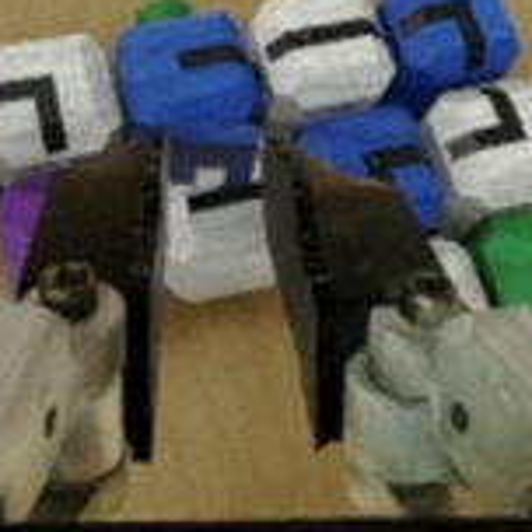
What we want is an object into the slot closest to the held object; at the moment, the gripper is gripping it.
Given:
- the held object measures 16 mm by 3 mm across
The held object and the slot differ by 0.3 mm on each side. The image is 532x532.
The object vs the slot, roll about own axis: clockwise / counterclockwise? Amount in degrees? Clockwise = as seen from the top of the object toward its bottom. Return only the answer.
13.9° clockwise
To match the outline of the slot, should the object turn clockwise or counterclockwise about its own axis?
Counterclockwise
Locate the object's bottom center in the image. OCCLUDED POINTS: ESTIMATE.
x=209, y=182
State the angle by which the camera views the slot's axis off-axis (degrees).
23.5
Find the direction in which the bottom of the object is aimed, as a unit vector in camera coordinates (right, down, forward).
[-0.01, 0.30, 0.95]
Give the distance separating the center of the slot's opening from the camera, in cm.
15.5 cm
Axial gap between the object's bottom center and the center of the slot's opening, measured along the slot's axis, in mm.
5.1 mm
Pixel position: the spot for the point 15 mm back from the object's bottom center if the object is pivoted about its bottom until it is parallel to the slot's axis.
x=217, y=149
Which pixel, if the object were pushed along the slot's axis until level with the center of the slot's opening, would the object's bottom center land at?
x=207, y=193
